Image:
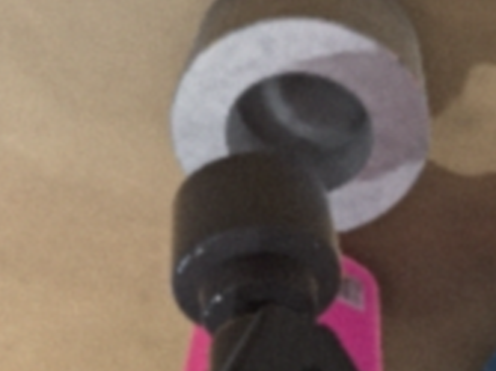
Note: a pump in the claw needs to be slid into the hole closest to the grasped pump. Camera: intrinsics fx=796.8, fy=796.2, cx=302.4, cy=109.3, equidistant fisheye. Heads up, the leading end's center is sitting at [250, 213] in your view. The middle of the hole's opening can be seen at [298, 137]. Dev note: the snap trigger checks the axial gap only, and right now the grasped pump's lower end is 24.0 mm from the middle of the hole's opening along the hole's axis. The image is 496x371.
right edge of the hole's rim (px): [372, 147]
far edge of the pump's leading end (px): [243, 268]
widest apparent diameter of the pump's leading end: 158 px
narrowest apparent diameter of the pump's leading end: 115 px
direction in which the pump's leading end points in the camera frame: [-0.11, -0.59, 0.80]
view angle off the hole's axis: 34°
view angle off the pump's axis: 44°
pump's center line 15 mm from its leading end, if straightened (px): [243, 259]
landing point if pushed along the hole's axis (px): [261, 152]

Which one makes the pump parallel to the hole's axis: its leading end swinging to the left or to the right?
right

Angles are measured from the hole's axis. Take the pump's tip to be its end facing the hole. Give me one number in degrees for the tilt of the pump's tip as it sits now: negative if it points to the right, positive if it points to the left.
+10°

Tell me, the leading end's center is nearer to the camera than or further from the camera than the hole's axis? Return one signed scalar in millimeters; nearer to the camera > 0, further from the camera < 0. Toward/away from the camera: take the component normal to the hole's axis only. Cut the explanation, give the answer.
-5.9

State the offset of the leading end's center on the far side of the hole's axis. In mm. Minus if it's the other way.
+5.9
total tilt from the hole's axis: 10°
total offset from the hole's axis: 10.4 mm
